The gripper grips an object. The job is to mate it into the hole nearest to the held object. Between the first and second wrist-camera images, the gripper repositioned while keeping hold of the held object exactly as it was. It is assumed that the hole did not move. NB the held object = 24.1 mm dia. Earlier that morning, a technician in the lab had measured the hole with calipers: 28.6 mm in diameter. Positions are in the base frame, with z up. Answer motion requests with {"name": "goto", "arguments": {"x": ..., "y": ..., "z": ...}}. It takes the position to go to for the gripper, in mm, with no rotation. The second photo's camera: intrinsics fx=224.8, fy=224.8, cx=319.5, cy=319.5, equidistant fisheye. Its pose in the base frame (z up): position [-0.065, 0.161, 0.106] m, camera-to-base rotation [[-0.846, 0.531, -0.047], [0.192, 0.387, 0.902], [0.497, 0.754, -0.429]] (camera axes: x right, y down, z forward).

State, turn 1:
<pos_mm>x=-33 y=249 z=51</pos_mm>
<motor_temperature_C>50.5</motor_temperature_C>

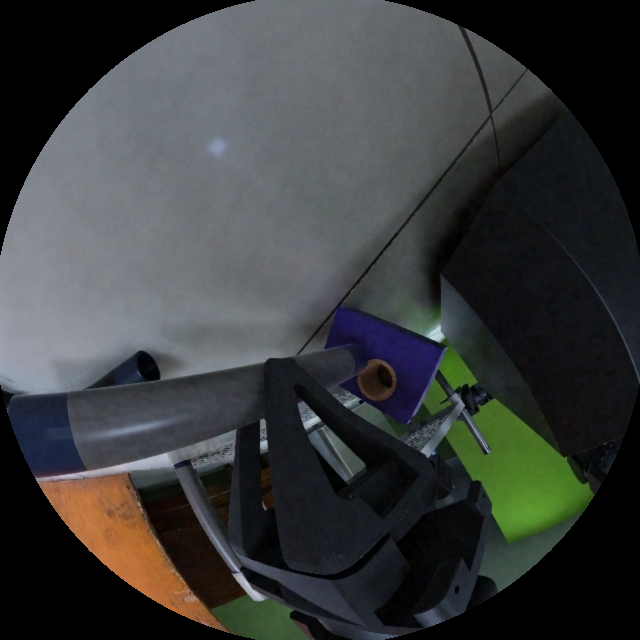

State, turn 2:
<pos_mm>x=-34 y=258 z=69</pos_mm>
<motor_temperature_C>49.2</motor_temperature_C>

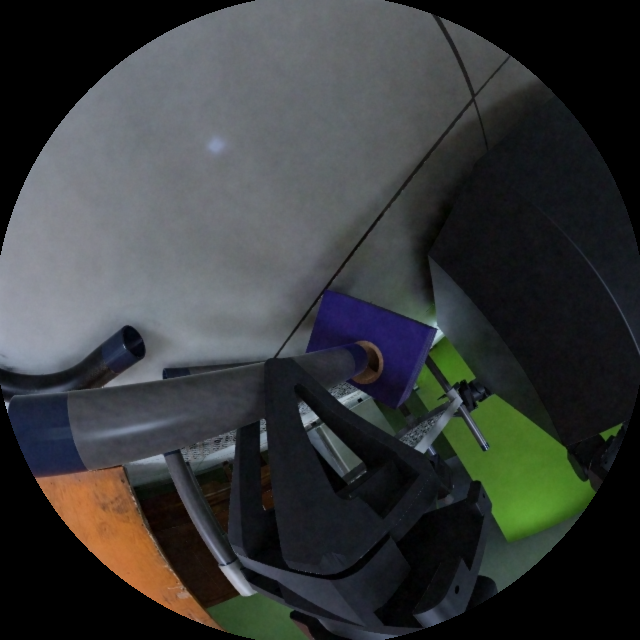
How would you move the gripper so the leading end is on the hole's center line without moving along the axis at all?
{"name": "goto", "arguments": {"x": -33, "y": 259, "z": 73}}

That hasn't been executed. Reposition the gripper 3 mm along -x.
{"name": "goto", "arguments": {"x": -37, "y": 258, "z": 69}}

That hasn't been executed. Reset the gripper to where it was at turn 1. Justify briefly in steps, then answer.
Now at x=-34 y=258 z=69
Move by x=1 y=-9 z=-18
x: -34 + 1 = -33
y: 258 - 9 = 249
z: 69 - 18 = 51
Answer: {"name": "goto", "arguments": {"x": -33, "y": 249, "z": 51}}
